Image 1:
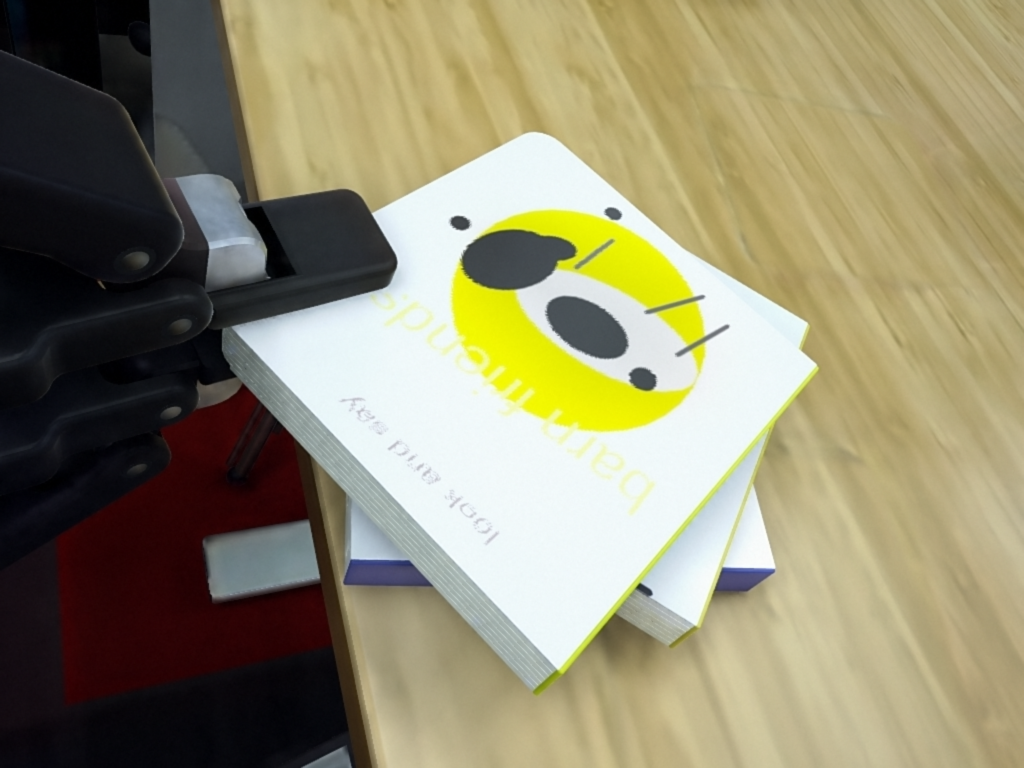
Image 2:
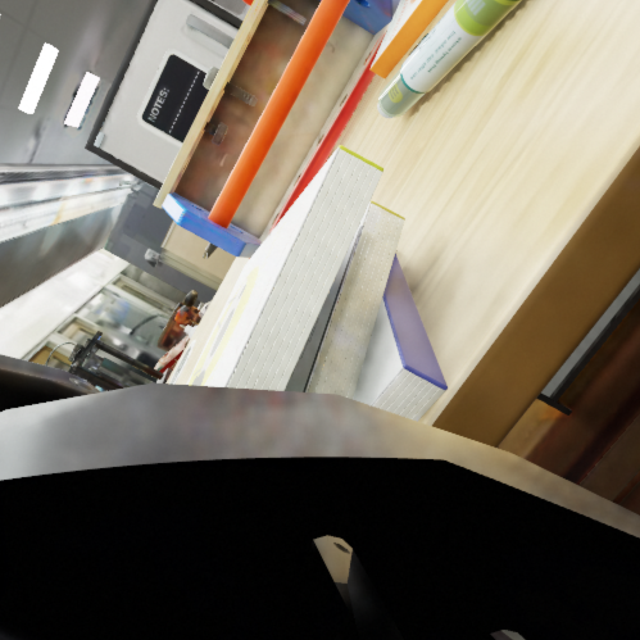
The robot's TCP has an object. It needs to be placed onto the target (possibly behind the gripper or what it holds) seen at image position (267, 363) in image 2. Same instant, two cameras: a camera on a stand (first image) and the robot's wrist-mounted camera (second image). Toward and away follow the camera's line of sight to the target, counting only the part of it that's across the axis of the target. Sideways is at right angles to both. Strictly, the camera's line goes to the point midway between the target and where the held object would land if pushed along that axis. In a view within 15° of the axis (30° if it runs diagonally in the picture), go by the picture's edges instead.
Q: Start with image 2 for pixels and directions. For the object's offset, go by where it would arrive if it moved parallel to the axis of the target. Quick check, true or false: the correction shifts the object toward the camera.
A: False
